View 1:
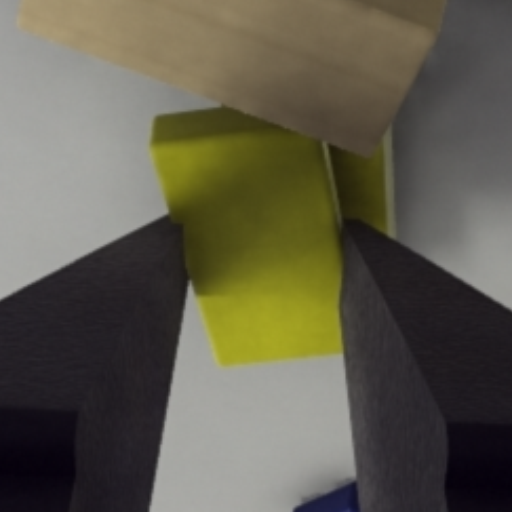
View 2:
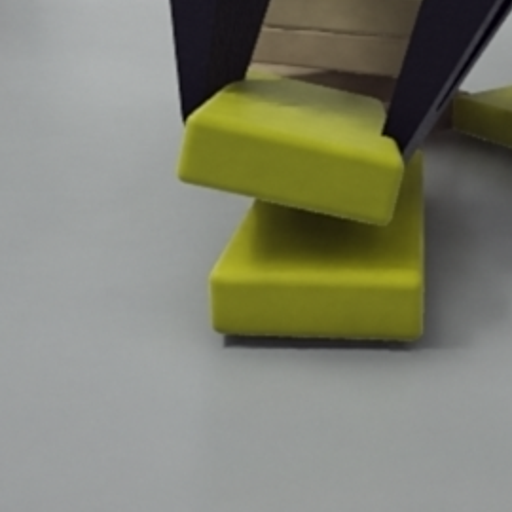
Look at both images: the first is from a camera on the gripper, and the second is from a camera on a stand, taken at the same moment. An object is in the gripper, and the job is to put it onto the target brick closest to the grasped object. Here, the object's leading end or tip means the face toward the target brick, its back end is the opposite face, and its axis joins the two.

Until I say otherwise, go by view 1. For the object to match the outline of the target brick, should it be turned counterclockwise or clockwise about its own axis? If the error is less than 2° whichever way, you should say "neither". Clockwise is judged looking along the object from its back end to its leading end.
Clockwise

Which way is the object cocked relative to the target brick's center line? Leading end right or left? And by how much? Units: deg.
Left, 10°

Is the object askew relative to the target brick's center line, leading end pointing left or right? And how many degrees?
Left, 10°

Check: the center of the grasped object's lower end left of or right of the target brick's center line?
Left

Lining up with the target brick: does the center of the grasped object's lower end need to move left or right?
Right

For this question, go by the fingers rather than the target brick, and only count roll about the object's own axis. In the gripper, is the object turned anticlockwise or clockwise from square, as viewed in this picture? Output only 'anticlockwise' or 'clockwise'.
anticlockwise

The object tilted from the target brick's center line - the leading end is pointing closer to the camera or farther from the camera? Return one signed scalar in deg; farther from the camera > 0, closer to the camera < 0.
10

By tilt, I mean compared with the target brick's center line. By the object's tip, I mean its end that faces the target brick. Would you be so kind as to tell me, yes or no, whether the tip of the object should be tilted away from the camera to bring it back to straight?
No
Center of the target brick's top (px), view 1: (307, 204)
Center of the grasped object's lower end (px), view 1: (264, 223)
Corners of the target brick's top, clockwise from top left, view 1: (214, 87), (383, 107), (386, 304), (244, 285)
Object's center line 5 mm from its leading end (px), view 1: (263, 248)
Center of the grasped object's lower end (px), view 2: (296, 158)
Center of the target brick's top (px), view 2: (335, 196)
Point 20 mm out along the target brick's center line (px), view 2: (334, 37)
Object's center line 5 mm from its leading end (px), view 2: (304, 120)
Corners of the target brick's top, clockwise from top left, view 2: (283, 144), (426, 148), (418, 280), (196, 270)
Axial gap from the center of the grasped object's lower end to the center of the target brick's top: 4.6 mm
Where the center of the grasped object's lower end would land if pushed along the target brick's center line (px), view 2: (296, 193)
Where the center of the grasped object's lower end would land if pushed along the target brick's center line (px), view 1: (271, 197)
